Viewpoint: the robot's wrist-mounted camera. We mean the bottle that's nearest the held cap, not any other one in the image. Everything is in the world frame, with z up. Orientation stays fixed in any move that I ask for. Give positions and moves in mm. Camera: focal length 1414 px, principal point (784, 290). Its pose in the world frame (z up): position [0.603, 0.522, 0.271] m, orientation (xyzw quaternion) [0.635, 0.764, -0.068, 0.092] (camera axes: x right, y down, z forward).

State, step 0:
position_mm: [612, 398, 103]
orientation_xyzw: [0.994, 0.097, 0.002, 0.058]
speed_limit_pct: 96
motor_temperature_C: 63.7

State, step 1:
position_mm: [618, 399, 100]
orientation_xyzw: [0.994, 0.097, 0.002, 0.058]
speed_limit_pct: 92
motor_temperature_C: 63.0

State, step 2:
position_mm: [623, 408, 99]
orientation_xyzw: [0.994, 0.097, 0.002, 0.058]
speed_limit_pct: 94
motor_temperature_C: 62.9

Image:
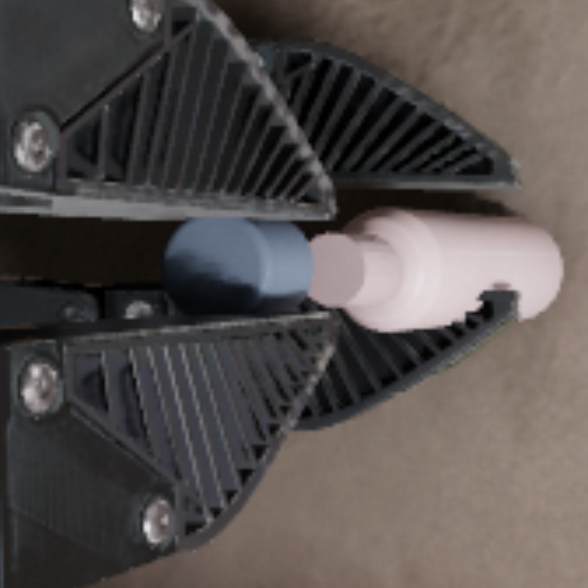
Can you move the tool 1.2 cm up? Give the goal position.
[623, 408, 111]
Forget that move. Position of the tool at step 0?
[612, 398, 103]
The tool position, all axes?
[623, 408, 99]
